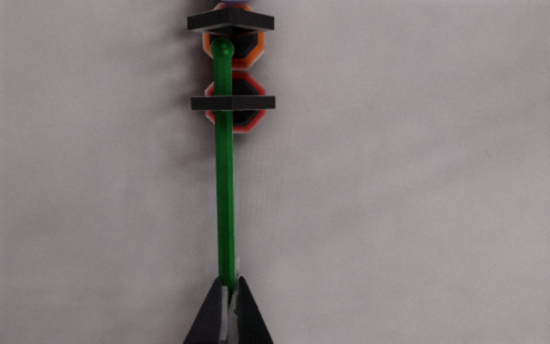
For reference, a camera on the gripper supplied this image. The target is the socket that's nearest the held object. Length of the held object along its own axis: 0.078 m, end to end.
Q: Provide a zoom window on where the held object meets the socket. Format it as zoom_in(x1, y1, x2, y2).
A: zoom_in(150, 10, 310, 170)
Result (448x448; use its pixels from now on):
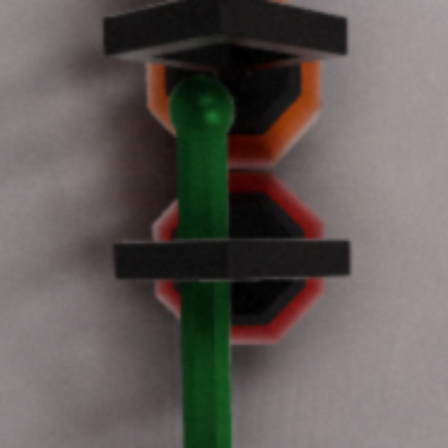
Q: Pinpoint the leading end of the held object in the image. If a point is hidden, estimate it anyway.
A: x=200, y=75
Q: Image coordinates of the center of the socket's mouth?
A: x=226, y=55
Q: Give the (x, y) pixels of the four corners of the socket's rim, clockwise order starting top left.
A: x=150, y=56, x=223, y=41, x=302, y=55, x=229, y=68
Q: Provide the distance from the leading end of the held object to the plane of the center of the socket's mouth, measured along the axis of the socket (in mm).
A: 1.1
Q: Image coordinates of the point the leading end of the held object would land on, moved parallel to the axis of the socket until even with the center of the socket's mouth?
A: x=199, y=61
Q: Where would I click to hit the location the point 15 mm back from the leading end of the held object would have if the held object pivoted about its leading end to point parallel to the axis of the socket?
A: x=207, y=263
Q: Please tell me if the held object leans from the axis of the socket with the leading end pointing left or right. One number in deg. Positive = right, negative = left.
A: 1
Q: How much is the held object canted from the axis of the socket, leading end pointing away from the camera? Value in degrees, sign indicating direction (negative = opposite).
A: 0
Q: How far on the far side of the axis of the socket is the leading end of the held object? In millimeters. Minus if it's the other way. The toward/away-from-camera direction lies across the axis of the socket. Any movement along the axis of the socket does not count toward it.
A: 2.9
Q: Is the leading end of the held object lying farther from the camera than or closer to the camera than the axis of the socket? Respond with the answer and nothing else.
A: farther
